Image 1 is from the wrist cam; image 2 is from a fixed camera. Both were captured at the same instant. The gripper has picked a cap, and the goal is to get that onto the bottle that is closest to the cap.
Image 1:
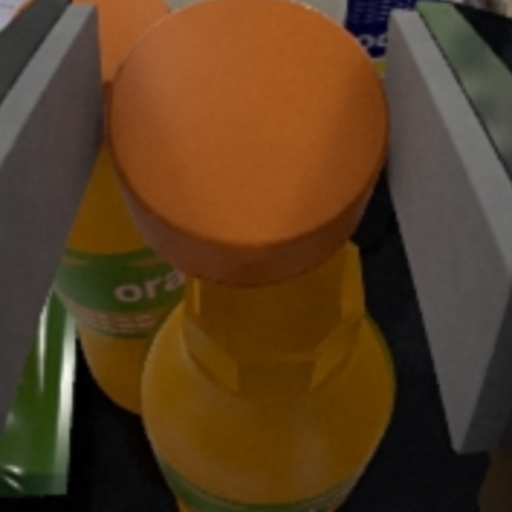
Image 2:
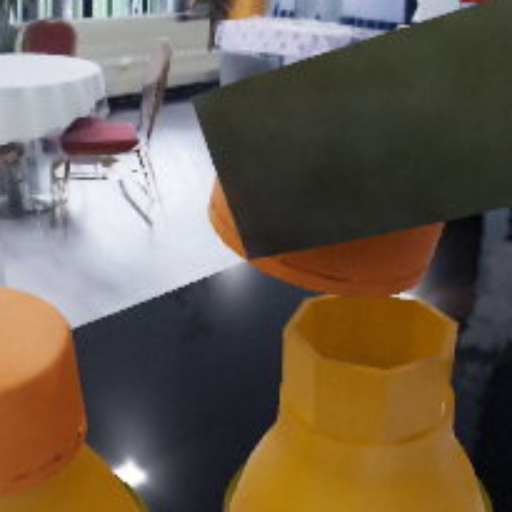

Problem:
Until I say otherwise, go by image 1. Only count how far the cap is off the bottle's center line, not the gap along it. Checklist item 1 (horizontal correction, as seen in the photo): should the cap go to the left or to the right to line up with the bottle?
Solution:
Right

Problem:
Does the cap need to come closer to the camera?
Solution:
Yes.

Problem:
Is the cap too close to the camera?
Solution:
No.

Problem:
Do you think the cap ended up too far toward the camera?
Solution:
No

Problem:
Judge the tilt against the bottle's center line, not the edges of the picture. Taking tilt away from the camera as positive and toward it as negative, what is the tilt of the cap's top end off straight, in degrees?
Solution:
-14°
